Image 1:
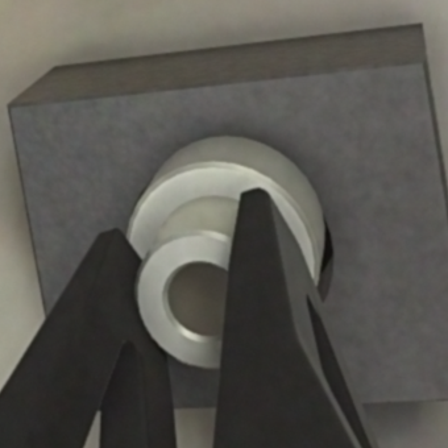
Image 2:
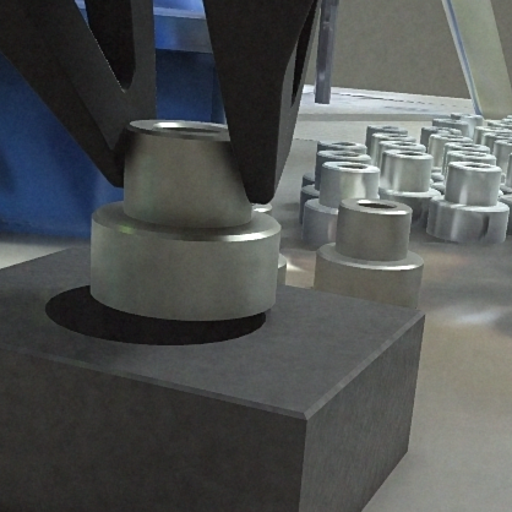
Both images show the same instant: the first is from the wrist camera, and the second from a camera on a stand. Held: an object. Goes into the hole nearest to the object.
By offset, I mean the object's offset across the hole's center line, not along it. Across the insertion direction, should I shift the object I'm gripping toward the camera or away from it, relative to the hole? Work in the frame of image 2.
I should shift it toward the camera.
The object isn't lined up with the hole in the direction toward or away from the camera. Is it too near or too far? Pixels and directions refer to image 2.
Too far
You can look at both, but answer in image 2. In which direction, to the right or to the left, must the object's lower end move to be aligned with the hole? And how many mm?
4 mm left
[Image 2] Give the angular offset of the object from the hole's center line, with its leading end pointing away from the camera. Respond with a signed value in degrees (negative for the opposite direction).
0
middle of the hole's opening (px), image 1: (228, 251)
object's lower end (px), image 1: (232, 225)
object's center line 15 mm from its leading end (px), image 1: (217, 266)
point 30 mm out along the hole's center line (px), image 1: (193, 346)
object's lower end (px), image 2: (184, 293)
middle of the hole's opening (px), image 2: (157, 310)
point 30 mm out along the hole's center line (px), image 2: (164, 114)
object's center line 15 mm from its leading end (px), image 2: (188, 199)
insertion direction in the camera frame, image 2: [-0.08, 0.94, 0.32]
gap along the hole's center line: 2 mm
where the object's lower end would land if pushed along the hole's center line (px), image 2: (183, 304)
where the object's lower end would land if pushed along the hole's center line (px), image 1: (234, 220)
